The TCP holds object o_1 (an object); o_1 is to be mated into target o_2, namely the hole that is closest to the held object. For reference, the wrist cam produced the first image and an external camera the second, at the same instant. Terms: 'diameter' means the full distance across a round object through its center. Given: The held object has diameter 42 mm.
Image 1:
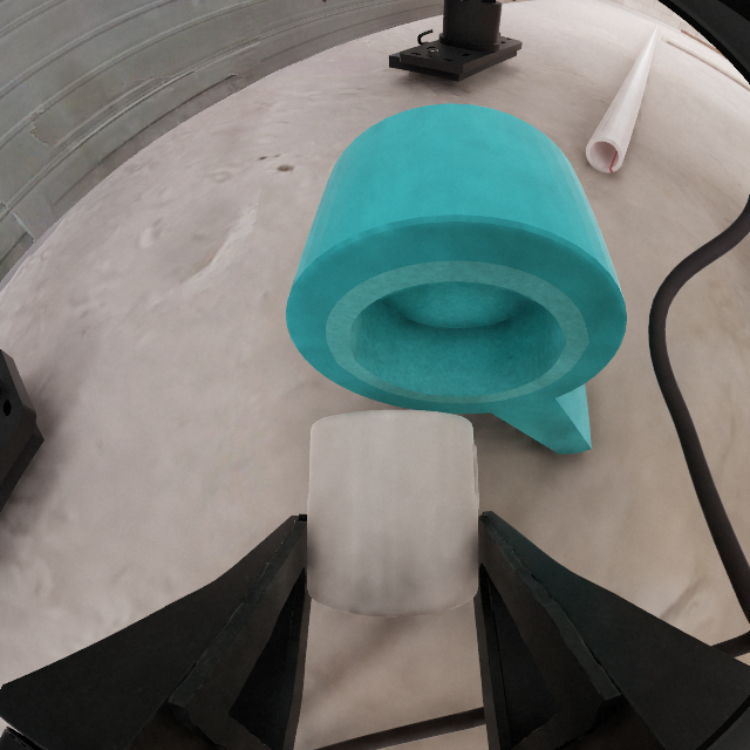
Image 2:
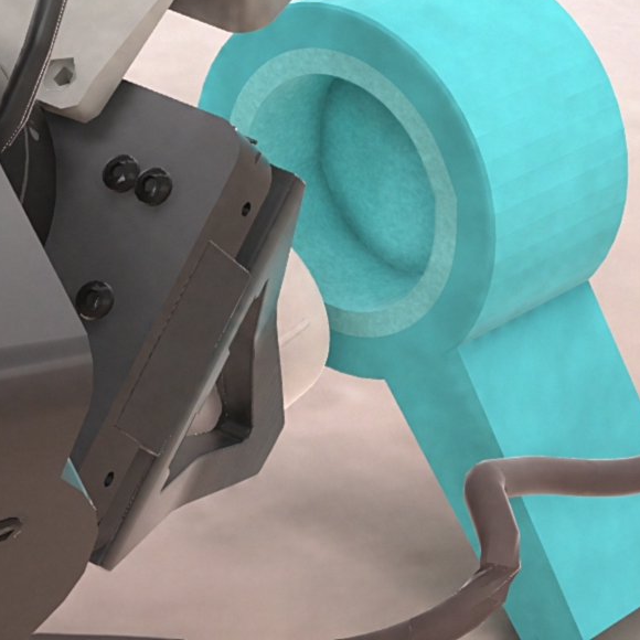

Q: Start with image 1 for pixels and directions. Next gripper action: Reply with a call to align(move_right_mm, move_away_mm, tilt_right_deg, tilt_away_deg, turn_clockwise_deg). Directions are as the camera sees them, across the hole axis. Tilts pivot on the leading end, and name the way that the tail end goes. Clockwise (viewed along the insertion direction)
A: align(13.7, -23.8, -6, -8, 0)
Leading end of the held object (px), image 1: (391, 427)
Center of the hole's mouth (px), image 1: (456, 352)
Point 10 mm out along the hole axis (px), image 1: (455, 396)
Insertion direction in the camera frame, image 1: [0.12, -0.89, 0.44]
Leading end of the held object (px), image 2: (240, 300)
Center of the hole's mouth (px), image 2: (337, 193)
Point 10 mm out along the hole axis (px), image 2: (301, 209)
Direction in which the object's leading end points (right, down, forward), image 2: [0.53, -0.41, 0.74]
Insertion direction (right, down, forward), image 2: [0.61, -0.26, 0.75]
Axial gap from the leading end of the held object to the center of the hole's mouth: 9.4 mm
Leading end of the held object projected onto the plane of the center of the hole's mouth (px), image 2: (273, 285)
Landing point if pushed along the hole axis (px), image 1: (395, 394)

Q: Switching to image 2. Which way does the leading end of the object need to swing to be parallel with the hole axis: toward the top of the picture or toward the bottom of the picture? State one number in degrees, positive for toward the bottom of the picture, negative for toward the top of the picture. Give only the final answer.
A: 10

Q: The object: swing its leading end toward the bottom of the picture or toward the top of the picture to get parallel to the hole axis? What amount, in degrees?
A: Down, 10 degrees
